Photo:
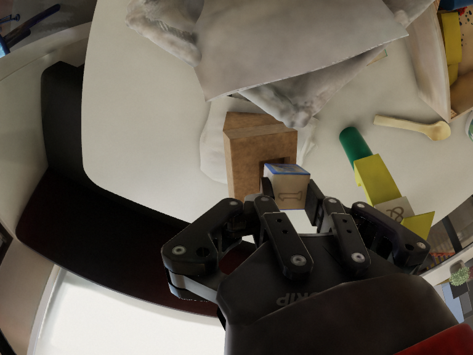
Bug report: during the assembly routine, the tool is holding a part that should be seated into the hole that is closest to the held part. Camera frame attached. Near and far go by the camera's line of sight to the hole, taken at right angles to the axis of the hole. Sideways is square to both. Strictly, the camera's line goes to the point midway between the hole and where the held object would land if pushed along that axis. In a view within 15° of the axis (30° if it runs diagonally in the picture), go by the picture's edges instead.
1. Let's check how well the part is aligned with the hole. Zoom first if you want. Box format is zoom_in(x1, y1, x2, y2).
zoom_in(230, 120, 330, 220)
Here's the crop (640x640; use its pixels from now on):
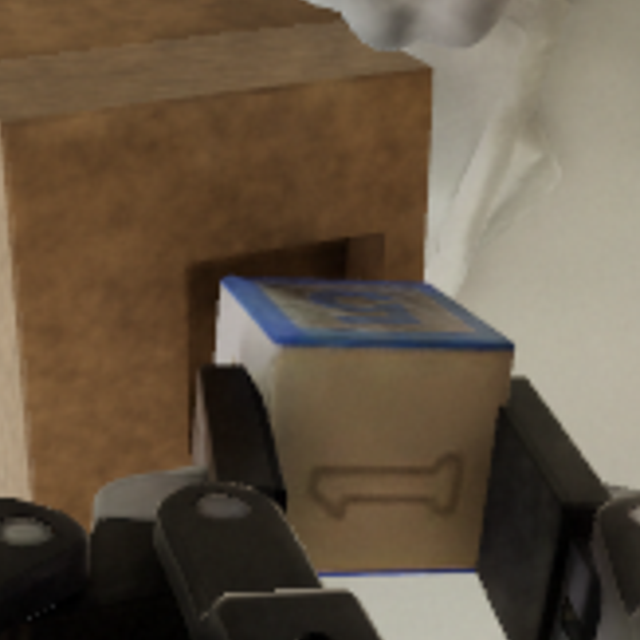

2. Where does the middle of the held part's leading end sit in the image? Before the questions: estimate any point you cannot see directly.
(317, 384)

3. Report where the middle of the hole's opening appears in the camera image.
(287, 345)

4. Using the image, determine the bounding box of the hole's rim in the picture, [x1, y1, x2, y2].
[185, 231, 385, 457]

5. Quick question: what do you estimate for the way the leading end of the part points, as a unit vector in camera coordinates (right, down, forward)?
[-0.09, -0.30, 0.95]

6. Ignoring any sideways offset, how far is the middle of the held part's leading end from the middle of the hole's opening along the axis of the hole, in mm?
15 mm

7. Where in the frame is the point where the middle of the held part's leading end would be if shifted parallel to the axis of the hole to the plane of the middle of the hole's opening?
(274, 338)

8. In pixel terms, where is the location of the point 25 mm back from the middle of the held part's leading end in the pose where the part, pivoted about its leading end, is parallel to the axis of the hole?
(401, 476)

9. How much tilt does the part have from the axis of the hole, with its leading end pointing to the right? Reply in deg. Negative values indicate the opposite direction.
0.6

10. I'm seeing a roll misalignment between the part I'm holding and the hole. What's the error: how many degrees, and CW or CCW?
8.1° CW

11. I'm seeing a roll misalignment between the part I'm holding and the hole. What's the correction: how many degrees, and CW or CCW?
8.1° CCW

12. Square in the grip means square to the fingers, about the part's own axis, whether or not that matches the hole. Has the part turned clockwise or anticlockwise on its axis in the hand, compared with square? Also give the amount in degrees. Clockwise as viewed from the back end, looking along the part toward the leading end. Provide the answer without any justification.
Clockwise, 0.8°

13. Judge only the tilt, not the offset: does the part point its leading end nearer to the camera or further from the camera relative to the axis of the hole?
Further

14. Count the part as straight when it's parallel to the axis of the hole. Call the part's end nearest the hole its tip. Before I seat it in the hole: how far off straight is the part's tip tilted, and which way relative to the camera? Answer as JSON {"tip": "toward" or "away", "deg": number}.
{"tip": "away", "deg": 13.8}

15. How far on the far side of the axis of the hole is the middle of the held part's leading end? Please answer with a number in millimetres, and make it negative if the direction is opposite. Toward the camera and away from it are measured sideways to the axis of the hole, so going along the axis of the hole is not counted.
-2

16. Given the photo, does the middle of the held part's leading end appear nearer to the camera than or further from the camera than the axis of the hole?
Nearer
